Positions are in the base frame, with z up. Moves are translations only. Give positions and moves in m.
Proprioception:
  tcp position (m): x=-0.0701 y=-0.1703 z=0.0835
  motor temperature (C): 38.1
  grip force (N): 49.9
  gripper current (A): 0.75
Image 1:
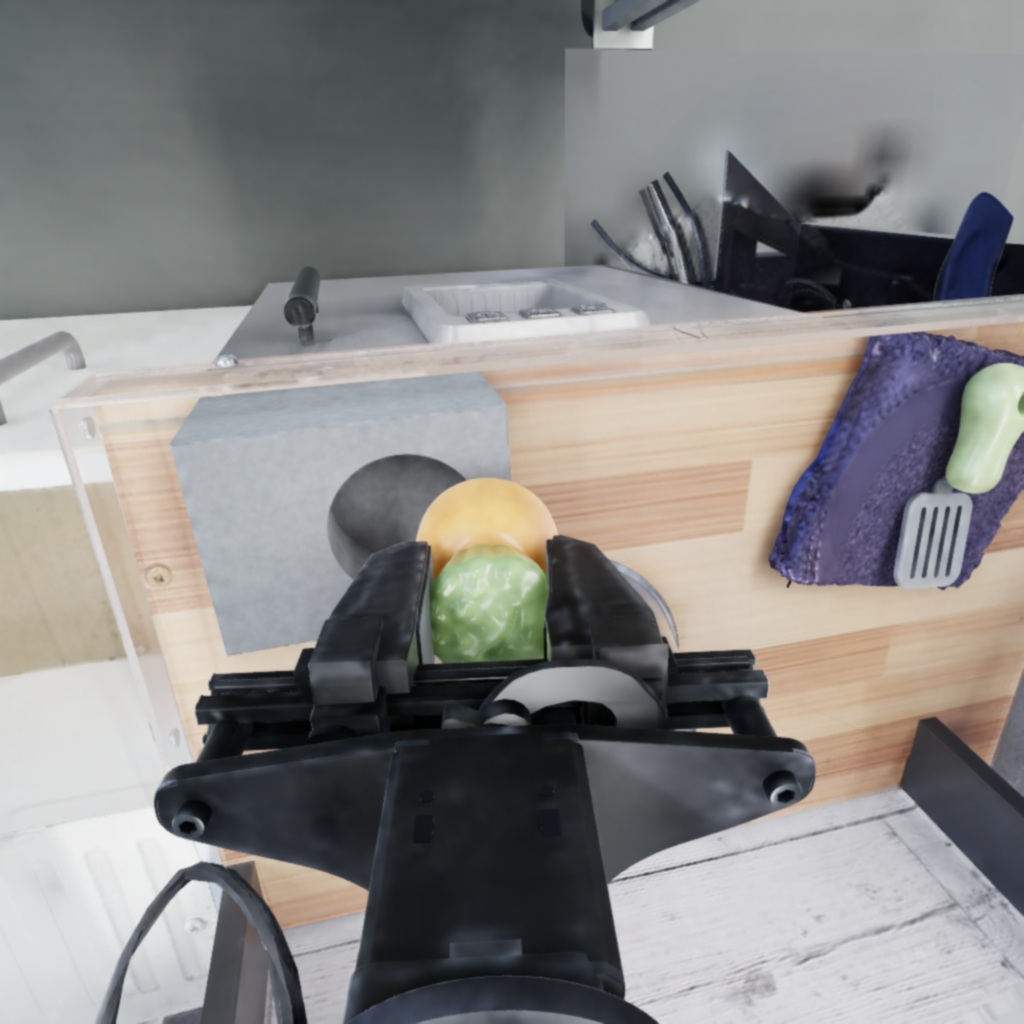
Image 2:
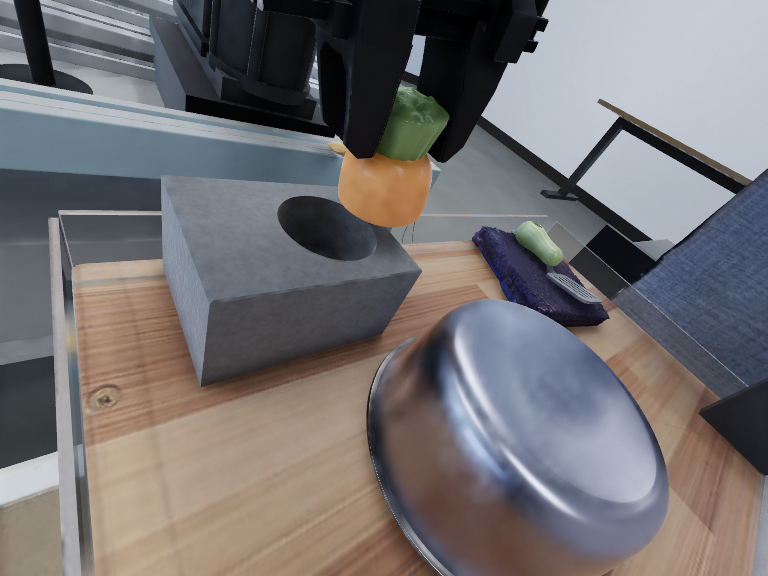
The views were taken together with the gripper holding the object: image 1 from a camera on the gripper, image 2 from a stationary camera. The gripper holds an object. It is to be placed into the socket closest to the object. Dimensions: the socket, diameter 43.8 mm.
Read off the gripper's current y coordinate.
-0.1703 m
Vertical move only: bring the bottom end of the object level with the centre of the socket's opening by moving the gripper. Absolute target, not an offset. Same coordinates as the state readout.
x=-0.0701 y=-0.1703 z=0.0700
